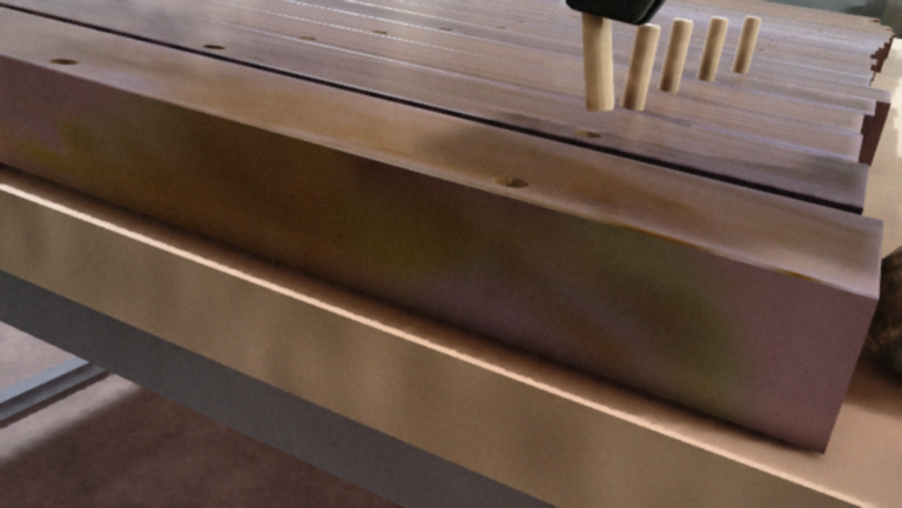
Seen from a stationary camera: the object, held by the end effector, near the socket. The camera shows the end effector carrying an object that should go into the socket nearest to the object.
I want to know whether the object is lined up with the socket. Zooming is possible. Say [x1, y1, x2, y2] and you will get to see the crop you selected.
[510, 0, 710, 200]
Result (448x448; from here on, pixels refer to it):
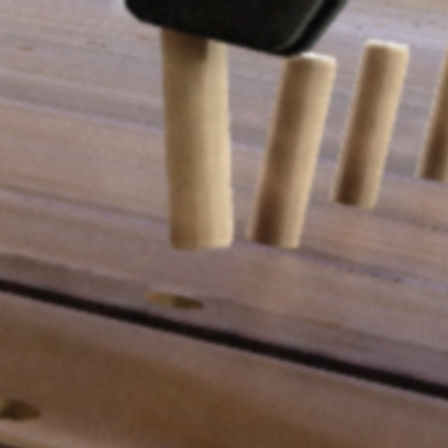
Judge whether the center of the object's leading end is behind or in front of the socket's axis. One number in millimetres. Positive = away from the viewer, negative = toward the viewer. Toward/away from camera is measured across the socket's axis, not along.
4.5
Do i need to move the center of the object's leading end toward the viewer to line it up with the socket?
yes
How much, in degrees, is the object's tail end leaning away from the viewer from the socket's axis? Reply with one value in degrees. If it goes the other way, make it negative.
9
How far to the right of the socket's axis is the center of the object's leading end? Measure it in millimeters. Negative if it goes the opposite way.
1.5
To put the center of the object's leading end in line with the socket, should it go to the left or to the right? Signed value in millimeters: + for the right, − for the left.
-1.5
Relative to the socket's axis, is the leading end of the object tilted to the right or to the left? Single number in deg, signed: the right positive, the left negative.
14
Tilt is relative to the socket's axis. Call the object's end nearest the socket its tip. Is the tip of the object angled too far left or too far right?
Too far right
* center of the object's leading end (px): (201, 248)
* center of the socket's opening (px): (173, 300)
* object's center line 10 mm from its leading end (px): (196, 132)
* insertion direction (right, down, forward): [-0.13, 0.92, 0.36]
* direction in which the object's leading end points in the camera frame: [0.07, 0.98, 0.18]
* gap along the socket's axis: 4.1 mm
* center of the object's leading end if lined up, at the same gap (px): (182, 254)
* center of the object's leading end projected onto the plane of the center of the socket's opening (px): (192, 293)
